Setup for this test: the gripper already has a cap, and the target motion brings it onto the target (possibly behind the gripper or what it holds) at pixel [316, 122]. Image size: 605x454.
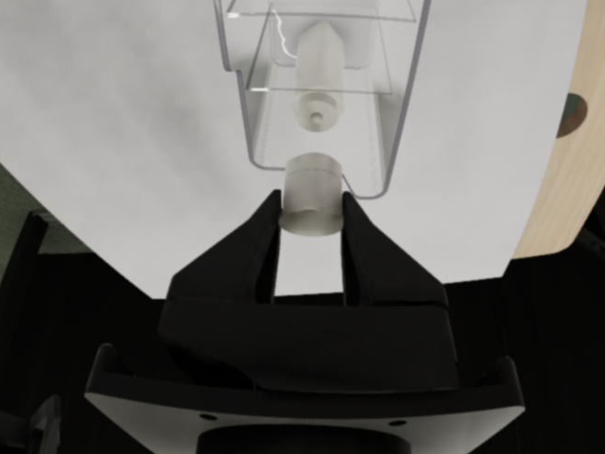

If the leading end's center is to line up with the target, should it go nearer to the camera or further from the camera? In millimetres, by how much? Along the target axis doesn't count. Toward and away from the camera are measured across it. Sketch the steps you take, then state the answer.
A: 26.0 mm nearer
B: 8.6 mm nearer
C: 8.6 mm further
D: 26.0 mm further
Leading end at (313,168), target at (316,122)
Gap along the axis ≈ 19.2 mm
Pushed straight on, it lands at (315,136)
Its miss has a component of 13.7 px further from the camera
Scale that way ≈ 1.6 px/mm
Offset = 13.7 / 1.6 = 8.6 mm
Answer: B
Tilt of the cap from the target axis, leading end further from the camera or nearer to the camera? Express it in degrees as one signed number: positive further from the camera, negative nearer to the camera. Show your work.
If it were straight, the cap would be seen about 49° from end-on
It's seen about 59° from end-on
Its tail end leans 59 - 49 = 10° further from the camera, so its leading end points nearer to the camera
Answer: -10
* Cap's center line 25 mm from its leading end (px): (311,221)
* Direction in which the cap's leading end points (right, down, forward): [0.02, -0.89, 0.45]
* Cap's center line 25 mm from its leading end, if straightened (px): (311,216)
